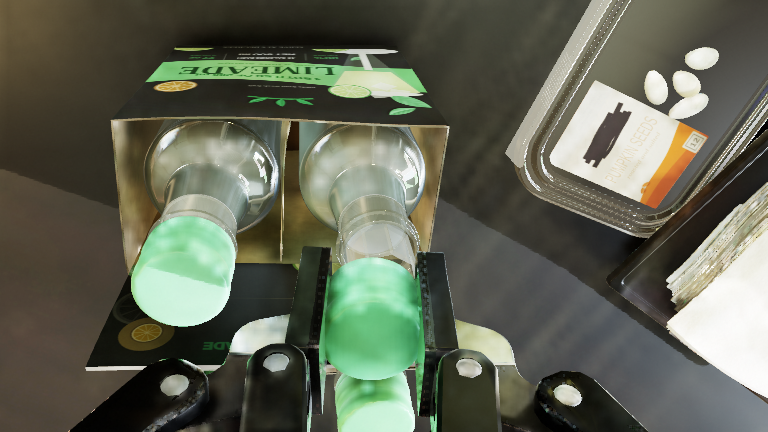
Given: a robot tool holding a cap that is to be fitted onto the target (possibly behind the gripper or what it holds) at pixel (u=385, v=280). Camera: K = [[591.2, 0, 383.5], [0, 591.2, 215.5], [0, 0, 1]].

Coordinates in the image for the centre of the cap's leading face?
(371, 297)

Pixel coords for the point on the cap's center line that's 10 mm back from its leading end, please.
(371, 320)

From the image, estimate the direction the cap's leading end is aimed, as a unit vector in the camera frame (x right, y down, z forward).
[-0.02, -0.47, 0.88]

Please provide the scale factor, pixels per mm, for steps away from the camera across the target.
2.9

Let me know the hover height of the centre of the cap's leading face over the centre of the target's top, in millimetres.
8.8

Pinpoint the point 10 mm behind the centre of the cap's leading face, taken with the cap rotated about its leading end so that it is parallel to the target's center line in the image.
(376, 320)

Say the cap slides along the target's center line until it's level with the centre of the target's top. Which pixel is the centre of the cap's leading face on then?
(368, 277)

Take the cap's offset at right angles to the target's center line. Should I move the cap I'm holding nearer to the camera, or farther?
I should move it farther.

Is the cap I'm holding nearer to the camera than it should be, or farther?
It's nearer than it should be.

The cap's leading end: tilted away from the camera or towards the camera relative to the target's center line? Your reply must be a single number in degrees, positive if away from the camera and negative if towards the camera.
2

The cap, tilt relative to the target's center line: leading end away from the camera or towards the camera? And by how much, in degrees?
2° away

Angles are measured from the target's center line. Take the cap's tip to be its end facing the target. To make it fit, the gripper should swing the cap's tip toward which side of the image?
Left

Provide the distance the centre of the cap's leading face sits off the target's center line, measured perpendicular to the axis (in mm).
4.9
